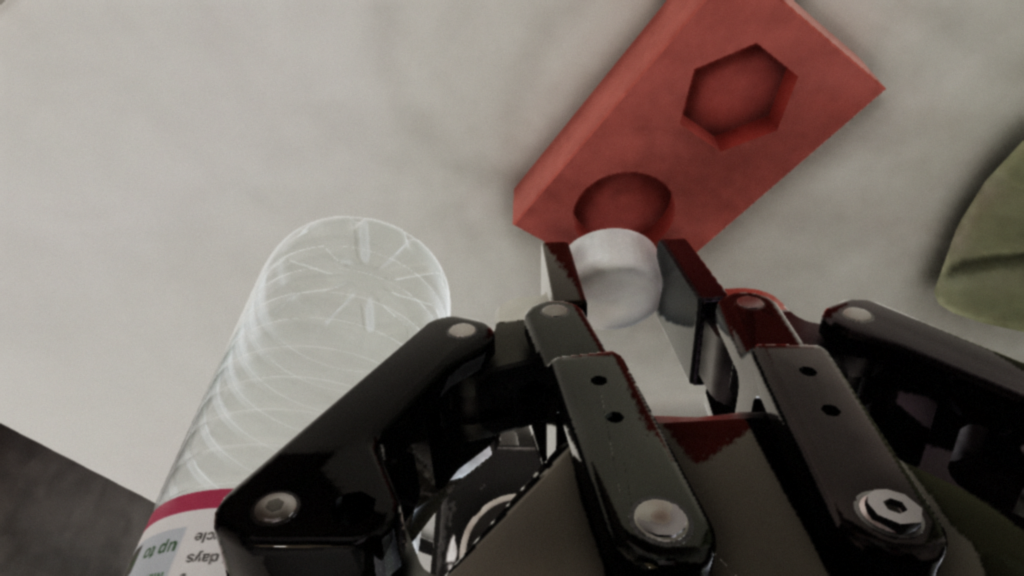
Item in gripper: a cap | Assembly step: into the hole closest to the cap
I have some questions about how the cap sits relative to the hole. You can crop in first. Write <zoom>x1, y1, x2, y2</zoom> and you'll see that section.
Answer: <zoom>490, 100, 730, 340</zoom>
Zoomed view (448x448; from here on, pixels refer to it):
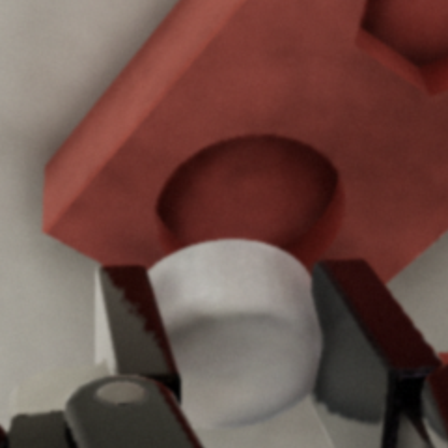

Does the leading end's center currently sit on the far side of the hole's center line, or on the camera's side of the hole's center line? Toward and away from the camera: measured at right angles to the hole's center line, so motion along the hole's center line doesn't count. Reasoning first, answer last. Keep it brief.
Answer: Leading end at [220, 308], hole at [249, 214]
Gap along the axis ≈ 15.3 mm
Pushed straight in, it lands at [212, 243]
Its miss has a component of 22.4 px away from the camera
Scale that way ≈ 5.07 px/mm
Offset = 22.4 / 5.07 = 4.4 mm
Final answer: far side

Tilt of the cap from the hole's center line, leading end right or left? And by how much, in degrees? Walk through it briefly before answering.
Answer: Leading end at [220, 308]
10 mm back along its center line: [228, 358]
If it were straight, that would be at [226, 355]
The difference has a component of 1.1 px right
At about 7.16 px/mm, that's 1.1 / 7.16 = 0.2 mm
Its back end leans asin(0.2 / 10) = 1° that way, so its leading end points left
Final answer: 1 degree left

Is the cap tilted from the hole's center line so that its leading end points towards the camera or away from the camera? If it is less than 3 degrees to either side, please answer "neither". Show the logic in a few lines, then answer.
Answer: If it were straight, the cap would be seen about 42° from end-on
It's seen about 46° from end-on
Its back end leans 46 - 42 = 4° away from the camera, so its leading end points towards the camera
Final answer: towards
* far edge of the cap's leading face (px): [230, 368]
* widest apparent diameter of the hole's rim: 193 px
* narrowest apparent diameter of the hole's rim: 149 px
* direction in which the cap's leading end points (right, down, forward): [-0.01, -0.74, 0.67]
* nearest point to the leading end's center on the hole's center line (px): [260, 279]
